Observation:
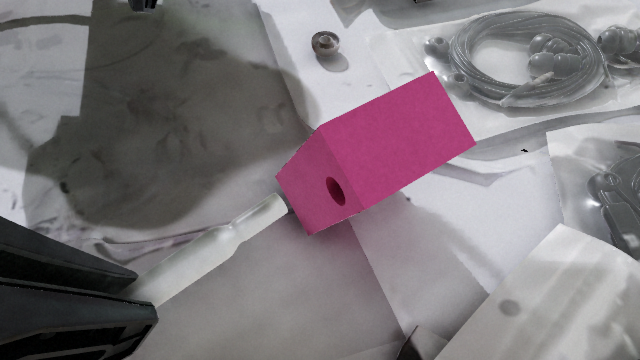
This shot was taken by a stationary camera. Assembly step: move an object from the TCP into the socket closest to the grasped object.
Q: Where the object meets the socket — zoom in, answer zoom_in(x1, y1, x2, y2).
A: zoom_in(150, 90, 420, 360)
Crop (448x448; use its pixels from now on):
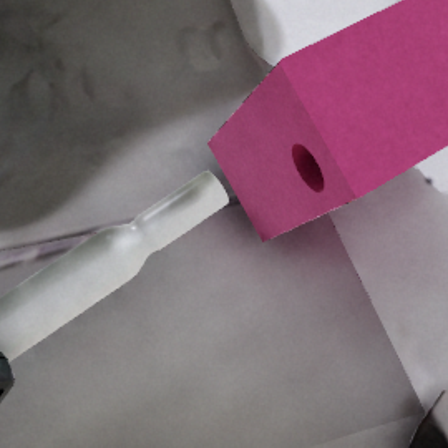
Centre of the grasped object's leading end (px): (219, 185)
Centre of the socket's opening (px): (307, 168)
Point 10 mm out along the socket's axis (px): (259, 194)
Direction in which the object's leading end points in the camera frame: [0.81, -0.55, 0.23]
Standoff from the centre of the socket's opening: 17.8 mm
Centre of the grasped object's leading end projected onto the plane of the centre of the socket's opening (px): (312, 135)
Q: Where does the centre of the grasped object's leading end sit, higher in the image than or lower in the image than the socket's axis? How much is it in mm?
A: Higher, 4.4 mm
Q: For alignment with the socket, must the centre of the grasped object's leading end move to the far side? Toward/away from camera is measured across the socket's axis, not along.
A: Yes
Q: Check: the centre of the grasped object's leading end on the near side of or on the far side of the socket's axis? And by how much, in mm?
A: Near side, 8.2 mm
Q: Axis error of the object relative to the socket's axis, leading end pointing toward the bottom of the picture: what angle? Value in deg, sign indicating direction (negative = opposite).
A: -5
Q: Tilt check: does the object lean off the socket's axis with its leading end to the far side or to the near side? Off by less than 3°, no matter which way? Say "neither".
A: Near side
